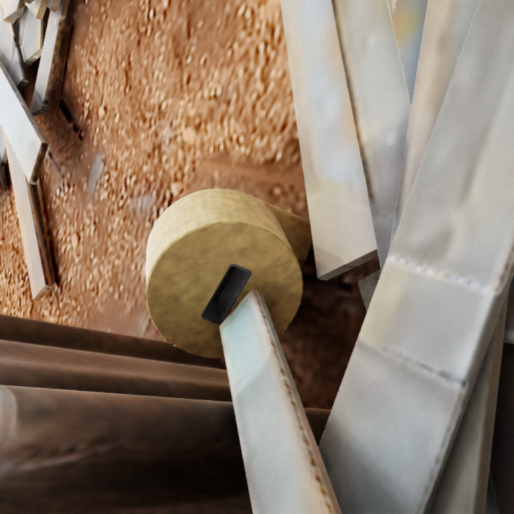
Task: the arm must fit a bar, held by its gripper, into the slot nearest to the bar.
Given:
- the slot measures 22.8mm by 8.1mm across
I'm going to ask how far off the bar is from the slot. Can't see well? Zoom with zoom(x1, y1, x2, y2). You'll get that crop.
zoom(150, 220, 370, 440)
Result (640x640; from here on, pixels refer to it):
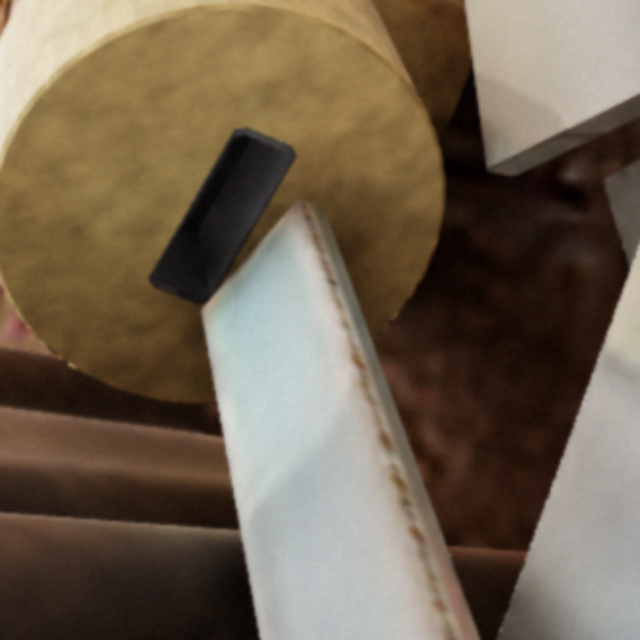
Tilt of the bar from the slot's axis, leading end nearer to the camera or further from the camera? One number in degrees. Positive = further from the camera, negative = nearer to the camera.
5
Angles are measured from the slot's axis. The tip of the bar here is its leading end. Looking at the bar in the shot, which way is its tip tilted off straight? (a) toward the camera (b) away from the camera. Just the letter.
b
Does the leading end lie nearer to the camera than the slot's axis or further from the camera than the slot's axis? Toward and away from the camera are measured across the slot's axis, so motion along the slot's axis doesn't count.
further
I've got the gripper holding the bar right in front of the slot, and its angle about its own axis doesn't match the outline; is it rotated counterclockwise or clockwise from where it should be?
It's rotated 12° clockwise from where it should be.
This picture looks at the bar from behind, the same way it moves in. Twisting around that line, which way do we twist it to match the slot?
Counterclockwise.
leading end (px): (264, 266)
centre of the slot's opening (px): (221, 217)
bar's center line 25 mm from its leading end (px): (291, 370)
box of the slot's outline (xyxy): [151, 131, 294, 300]
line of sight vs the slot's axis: 31°
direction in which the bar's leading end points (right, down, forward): [-0.15, -0.37, 0.92]
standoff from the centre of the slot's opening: 4.3 mm
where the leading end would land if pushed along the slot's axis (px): (259, 248)
